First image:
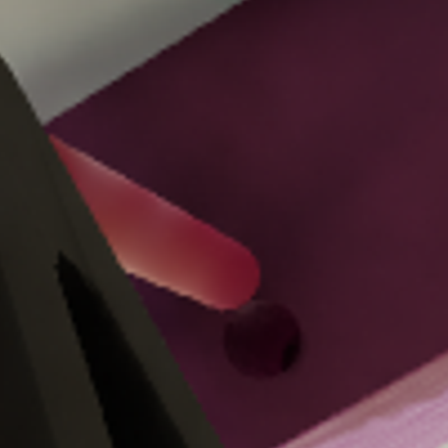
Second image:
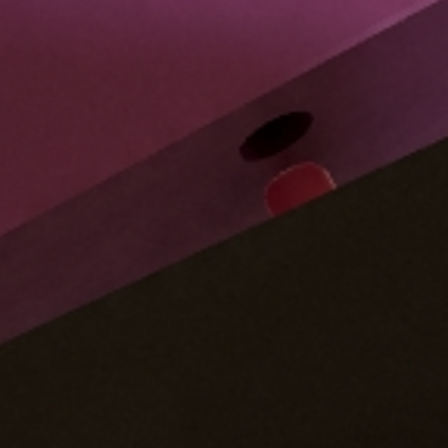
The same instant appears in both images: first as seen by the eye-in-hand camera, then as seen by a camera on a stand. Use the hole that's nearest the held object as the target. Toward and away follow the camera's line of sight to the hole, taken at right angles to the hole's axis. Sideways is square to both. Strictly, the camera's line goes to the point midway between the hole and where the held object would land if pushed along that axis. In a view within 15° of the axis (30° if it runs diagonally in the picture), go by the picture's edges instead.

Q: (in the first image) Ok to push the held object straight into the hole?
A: No. Shift the held object 3.3 mm down in the image and 4.2 mm closer to the camera. Then guide it straight in.
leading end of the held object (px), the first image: (229, 277)
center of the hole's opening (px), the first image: (261, 339)
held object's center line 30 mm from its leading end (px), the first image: (108, 219)
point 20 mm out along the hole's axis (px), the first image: (193, 308)
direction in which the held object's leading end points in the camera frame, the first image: [0.38, 0.15, 0.91]
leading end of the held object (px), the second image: (290, 179)
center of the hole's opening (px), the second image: (276, 136)
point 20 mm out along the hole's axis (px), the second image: (403, 356)
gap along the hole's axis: 1.6 mm
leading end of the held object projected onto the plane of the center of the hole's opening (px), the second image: (280, 162)
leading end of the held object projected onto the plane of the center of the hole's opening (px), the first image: (234, 280)
